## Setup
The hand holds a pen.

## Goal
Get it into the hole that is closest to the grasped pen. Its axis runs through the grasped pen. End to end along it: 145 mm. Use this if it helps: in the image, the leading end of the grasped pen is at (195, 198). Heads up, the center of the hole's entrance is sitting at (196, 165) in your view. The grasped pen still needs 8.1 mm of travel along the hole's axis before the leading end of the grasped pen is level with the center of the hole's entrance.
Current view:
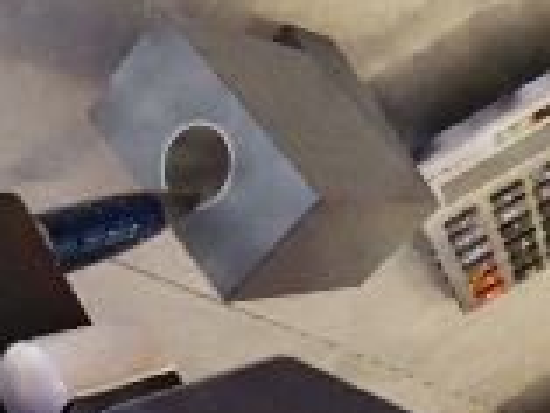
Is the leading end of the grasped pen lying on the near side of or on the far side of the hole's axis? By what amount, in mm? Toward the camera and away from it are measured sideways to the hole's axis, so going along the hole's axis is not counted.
near side, 6.3 mm
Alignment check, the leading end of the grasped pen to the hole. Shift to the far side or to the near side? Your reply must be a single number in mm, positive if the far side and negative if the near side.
6.3
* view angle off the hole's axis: 37°
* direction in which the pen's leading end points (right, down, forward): [0.57, -0.27, 0.78]
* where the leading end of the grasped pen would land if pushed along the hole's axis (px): (219, 199)
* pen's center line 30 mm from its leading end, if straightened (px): (84, 195)
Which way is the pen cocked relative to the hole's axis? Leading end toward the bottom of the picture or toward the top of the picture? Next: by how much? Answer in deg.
up, 12°
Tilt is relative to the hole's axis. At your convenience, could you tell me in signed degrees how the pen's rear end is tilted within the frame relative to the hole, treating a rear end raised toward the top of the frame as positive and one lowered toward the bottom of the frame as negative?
-12°
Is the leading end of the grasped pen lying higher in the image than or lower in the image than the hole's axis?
lower
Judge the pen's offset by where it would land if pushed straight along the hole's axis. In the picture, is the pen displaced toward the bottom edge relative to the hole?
Yes
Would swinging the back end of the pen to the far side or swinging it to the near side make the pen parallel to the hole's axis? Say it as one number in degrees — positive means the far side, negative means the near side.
-1
